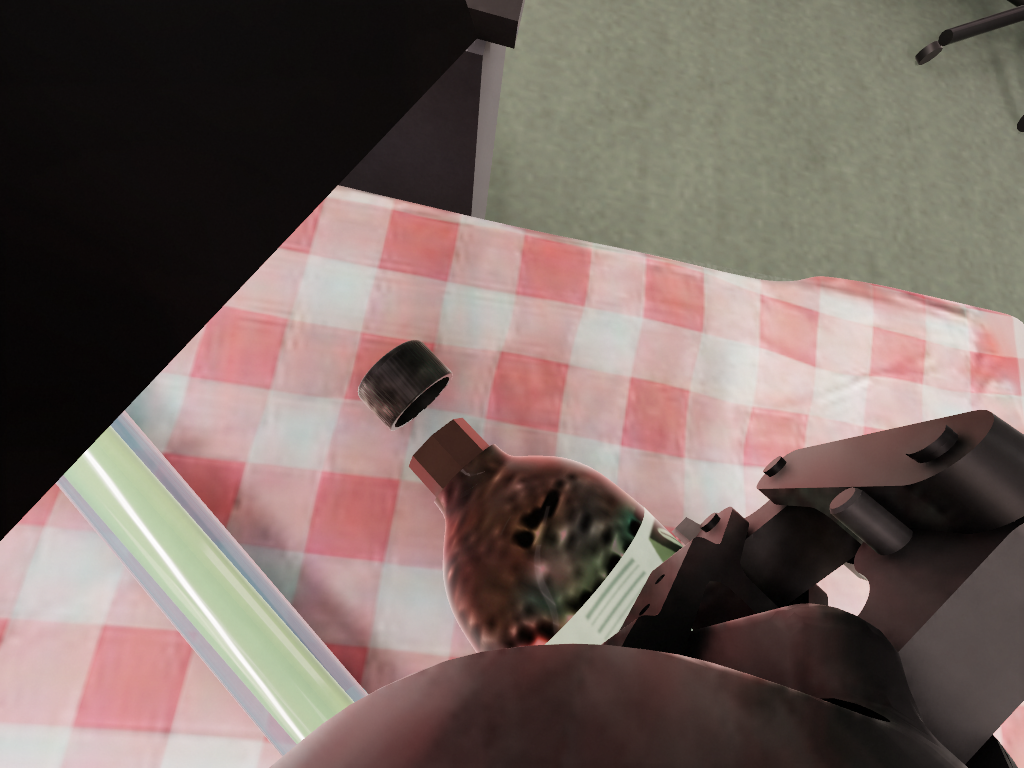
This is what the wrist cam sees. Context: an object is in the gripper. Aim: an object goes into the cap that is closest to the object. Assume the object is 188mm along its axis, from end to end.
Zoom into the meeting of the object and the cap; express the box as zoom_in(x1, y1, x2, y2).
zoom_in(320, 220, 680, 580)
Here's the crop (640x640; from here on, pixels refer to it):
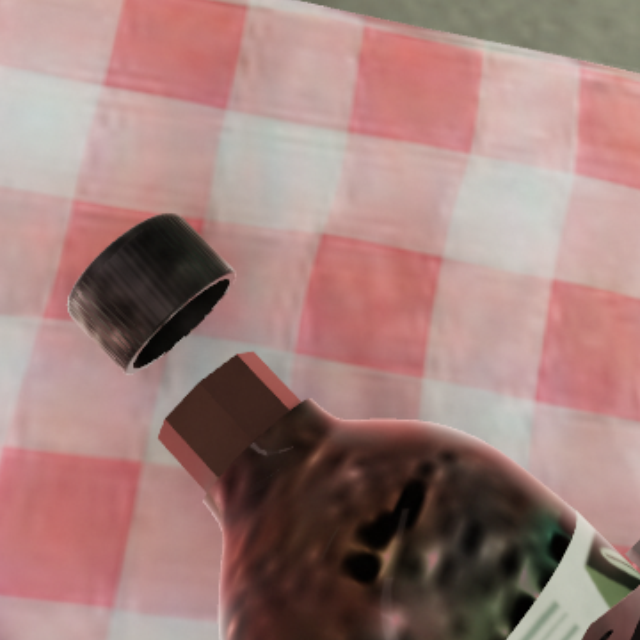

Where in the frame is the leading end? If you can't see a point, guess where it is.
[206, 393]

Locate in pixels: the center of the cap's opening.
[182, 323]

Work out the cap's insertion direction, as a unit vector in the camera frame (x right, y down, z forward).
[-0.70, -0.71, 0.07]

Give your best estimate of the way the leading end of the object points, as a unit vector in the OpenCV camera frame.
[-0.70, -0.69, 0.18]

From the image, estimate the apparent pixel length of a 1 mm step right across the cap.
5.2

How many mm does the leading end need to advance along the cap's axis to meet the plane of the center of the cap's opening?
13.4 mm

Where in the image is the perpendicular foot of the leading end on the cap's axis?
[230, 373]

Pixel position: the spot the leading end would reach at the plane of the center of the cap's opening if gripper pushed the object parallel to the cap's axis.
[156, 342]

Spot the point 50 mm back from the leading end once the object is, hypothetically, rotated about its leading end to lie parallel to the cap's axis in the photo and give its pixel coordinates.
[396, 592]

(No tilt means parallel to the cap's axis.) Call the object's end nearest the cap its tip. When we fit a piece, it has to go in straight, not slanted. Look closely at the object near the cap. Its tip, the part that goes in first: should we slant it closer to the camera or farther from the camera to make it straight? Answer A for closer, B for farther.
A

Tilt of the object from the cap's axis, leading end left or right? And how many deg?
0°

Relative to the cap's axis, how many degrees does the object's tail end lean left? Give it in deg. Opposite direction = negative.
0
